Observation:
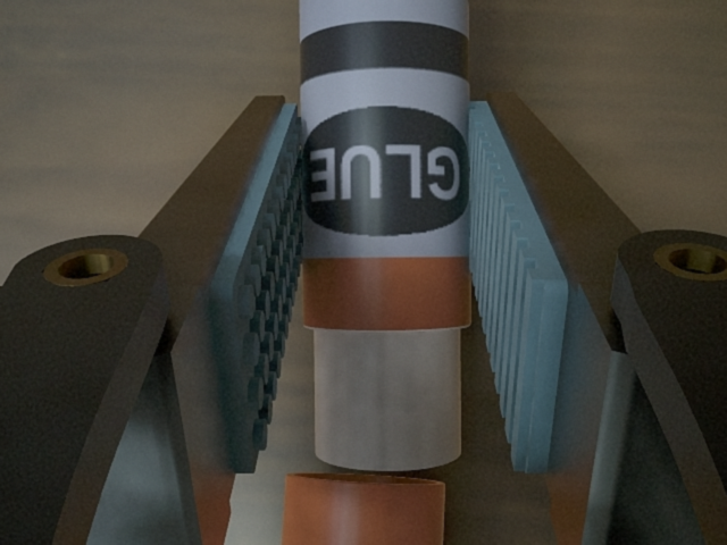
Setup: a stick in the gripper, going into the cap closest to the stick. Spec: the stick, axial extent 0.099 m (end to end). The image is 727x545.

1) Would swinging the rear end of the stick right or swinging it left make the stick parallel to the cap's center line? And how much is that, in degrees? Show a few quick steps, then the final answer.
Leading end at (388, 451)
50 mm back along its center line: (385, 132)
If it were straight, that would be at (402, 151)
The difference has a component of 18.1 px left
At about 6.12 px/mm, that's 18.1 / 6.12 = 3.0 mm
Its rear end leans asin(3.0 / 50) = 3° that way, so its leading end points right
=> 3° right

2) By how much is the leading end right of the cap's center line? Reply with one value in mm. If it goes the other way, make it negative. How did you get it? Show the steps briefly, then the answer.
Leading end at (388, 451), cap at (365, 478)
Gap along the axis ≈ 4.6 mm
Pushed straight in, it lands at (386, 481)
Its miss has a component of 21.2 px right
Scale that way ≈ 6.26 px/mm
Offset = 21.2 / 6.26 = 3.4 mm
=> 3.4

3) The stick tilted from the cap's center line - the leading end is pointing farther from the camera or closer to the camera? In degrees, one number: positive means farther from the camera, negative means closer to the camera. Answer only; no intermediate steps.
13

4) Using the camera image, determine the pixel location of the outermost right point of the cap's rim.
(437, 482)

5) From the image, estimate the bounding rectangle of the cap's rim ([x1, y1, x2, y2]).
[294, 473, 436, 484]

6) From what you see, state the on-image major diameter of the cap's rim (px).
142

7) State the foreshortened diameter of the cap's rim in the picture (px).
7

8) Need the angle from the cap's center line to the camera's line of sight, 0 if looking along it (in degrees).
87

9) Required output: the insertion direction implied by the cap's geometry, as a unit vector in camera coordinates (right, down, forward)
[-0.06, 0.98, -0.21]

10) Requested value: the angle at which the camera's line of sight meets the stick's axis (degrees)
76

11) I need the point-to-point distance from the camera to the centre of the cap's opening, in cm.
13.0 cm
